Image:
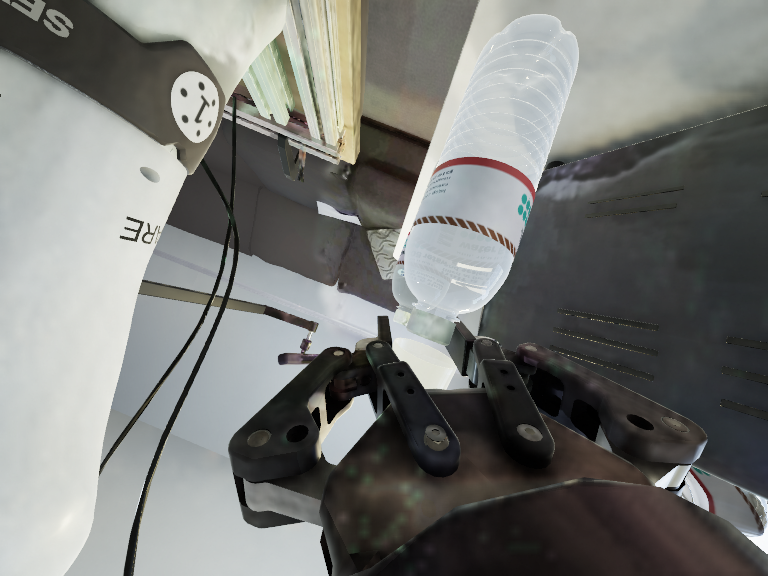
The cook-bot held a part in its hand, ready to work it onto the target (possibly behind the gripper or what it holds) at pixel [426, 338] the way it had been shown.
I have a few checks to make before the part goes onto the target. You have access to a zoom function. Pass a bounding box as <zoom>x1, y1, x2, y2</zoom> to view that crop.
<zoom>360, 310, 470, 420</zoom>
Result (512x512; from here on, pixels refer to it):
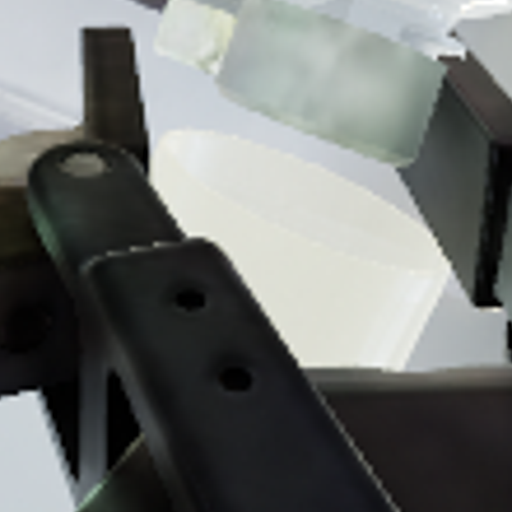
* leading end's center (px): (303,194)
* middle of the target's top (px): (309,131)
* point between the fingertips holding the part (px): (258,88)
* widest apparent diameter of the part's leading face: 318 px
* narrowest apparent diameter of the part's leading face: 74 px
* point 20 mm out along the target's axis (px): (255,279)
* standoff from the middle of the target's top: 7.7 mm
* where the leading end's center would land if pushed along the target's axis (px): (324,137)
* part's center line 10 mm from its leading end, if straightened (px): (276,269)
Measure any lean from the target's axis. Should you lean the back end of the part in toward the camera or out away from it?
toward
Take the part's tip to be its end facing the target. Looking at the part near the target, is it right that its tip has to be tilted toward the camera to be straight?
No
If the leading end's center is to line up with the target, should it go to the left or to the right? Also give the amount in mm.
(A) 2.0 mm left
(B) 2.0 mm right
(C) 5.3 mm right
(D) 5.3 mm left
A
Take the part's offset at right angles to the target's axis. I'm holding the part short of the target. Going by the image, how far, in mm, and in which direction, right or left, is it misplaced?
2.0 mm, right
